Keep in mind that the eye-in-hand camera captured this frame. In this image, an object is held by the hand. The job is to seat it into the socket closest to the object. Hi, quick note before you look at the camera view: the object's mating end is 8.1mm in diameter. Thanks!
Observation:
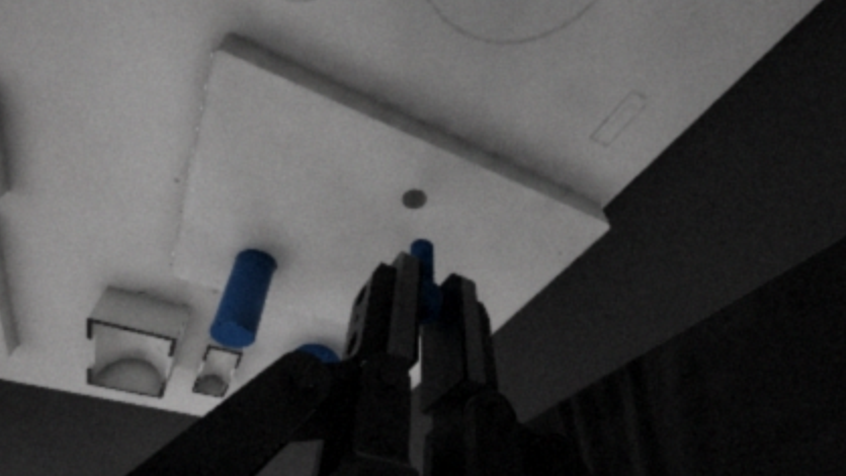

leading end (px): [421, 246]
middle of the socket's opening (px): [414, 199]
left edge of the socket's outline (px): [402, 200]
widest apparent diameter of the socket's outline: 25 px
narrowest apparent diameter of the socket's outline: 19 px
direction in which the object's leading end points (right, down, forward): [0.04, -0.70, 0.71]
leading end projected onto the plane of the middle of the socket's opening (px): [419, 212]

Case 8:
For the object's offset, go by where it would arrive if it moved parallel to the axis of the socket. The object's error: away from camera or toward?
Away from the camera.

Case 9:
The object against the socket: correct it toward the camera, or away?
toward the camera

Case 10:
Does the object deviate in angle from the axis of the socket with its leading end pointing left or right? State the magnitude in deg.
Can't tell exactly from this view: somewhere between 23° left and 7° right. A closer look or another angle would help.

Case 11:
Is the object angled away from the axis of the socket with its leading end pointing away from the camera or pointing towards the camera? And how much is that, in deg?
Can't tell exactly from this view: probably between 24° towards and 11° away. A closer look or another angle would help.

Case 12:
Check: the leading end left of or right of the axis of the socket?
right

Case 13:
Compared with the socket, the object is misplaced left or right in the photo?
Right
